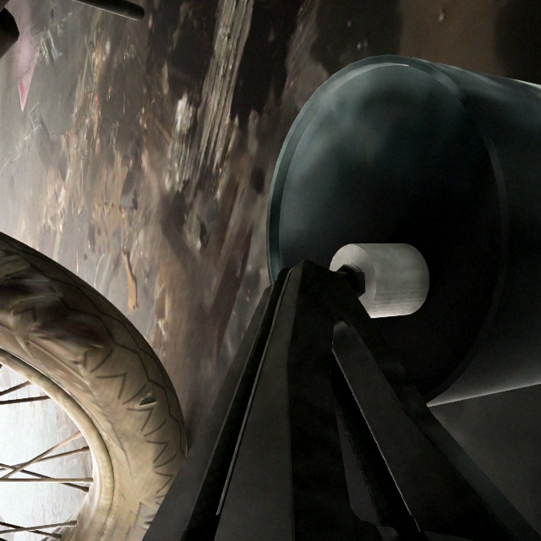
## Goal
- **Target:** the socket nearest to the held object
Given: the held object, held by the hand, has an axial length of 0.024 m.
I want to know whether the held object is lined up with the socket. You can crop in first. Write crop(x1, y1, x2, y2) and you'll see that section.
crop(200, 200, 410, 410)
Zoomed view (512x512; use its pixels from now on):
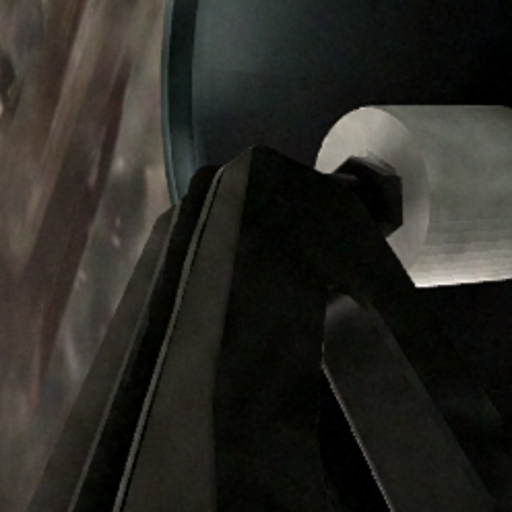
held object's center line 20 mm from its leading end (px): (235, 198)
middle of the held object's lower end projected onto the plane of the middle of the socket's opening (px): (386, 203)
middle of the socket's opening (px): (368, 198)

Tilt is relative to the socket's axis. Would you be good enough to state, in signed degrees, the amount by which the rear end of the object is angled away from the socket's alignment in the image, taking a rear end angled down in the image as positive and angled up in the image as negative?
-3°

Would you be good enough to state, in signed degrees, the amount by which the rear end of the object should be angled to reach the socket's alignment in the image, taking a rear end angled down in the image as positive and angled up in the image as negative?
+3°

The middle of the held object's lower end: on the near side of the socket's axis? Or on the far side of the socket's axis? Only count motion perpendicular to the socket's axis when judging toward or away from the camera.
near side
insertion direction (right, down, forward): [0.84, -0.03, 0.54]
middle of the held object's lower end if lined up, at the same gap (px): (355, 199)

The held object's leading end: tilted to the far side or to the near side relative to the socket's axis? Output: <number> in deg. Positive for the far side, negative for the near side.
+12

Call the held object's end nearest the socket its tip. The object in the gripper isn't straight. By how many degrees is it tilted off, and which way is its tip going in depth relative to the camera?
12°, tip away from the camera
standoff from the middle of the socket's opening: 1.7 mm

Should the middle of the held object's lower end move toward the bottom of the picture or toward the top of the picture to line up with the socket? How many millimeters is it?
up, 0.6 mm
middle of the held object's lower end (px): (374, 203)
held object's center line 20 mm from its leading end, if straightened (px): (207, 212)
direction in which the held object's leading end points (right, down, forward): [0.72, 0.04, 0.70]
